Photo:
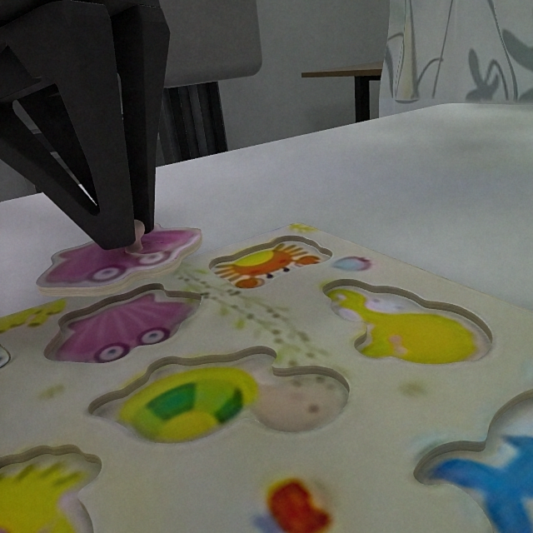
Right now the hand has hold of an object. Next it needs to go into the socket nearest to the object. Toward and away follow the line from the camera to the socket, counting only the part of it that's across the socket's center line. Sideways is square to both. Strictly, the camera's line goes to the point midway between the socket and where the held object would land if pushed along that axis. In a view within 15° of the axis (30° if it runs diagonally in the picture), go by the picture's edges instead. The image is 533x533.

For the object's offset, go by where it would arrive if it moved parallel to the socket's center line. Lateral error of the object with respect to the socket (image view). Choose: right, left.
Right
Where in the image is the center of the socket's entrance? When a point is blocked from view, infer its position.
[126, 320]
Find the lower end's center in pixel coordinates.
[125, 260]
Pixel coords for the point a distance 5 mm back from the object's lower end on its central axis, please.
[122, 248]
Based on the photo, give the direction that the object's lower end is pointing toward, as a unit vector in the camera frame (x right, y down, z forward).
[0.12, 0.89, 0.43]
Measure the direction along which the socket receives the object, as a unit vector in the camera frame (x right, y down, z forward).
[0.11, 0.90, 0.43]
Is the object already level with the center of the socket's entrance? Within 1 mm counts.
no
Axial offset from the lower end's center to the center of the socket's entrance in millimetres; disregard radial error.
27 mm
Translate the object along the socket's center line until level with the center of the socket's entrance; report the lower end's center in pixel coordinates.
[141, 317]
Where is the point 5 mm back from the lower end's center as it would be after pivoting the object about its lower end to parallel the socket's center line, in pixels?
[122, 248]
